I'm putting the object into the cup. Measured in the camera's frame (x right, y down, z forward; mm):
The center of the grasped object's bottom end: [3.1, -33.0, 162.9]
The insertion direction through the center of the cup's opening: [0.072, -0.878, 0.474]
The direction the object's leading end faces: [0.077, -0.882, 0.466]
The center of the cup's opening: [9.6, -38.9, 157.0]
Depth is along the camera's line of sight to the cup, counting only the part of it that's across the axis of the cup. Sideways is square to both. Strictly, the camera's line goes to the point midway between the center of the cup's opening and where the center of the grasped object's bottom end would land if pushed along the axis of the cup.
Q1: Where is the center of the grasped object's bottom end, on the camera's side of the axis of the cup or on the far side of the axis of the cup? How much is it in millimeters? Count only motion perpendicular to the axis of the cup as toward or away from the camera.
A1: 8.0 mm to the far side
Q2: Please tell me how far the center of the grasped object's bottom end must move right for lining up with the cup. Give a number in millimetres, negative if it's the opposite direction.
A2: 6.2
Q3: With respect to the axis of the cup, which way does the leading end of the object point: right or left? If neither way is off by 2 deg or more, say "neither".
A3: neither
